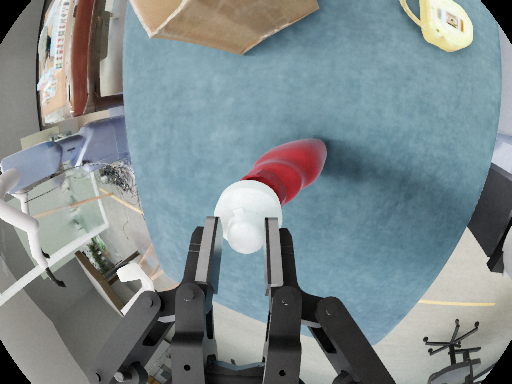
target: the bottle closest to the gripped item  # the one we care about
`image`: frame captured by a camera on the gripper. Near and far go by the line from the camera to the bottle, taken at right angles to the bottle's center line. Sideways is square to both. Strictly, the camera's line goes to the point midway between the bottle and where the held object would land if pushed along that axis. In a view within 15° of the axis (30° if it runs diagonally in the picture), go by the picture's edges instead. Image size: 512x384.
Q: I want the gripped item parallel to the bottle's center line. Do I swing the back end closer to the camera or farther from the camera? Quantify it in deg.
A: 16° farther
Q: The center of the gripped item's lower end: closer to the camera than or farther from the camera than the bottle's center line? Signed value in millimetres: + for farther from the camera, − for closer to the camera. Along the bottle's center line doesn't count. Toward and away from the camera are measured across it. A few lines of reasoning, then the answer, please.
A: Leading end at [249, 209], bottle at [256, 199]
Gap along the axis ≈ 11.6 mm
Pushed straight on, it lands at [256, 202]
Its miss has a component of 2.7 px farther from the camera
Scale that way ≈ 1.14 px/mm
Offset = 2.7 / 1.14 = 2.4 mm
Final answer: 2.4
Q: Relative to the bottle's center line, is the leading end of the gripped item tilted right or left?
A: Left
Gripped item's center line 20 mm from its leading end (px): [247, 225]
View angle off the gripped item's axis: 28°
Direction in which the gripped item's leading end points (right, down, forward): [0.02, -0.38, 0.92]
